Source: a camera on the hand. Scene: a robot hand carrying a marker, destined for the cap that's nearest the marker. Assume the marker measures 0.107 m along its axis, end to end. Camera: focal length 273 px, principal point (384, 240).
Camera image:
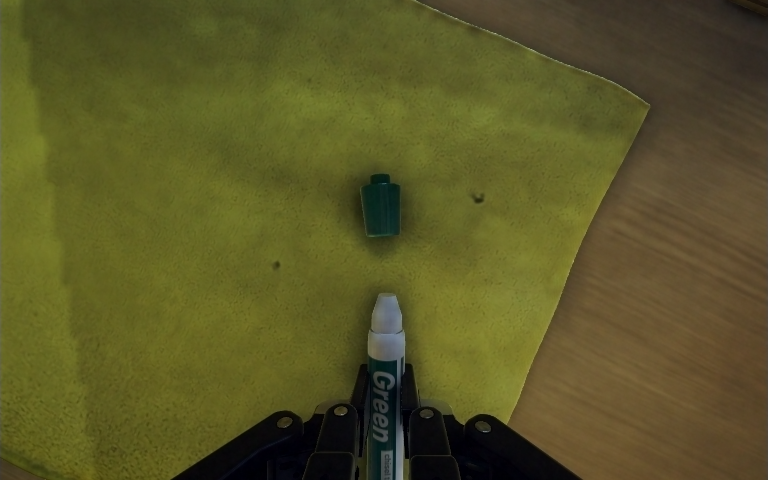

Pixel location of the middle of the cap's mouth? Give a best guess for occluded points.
(383, 235)
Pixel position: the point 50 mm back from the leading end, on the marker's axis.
(385, 396)
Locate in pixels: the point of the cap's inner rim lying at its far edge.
(383, 235)
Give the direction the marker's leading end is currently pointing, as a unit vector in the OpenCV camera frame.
[0.01, -1.00, -0.05]
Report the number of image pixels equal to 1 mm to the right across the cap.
2.1
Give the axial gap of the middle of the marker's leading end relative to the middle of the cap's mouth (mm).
28 mm
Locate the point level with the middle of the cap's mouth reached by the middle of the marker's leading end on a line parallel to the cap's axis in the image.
(383, 235)
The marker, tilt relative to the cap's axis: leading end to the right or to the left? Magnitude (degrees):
right, 4 deg
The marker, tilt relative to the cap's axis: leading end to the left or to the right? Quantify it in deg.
right, 4 deg
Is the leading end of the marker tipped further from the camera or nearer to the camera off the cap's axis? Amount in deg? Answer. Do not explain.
nearer, 1 deg
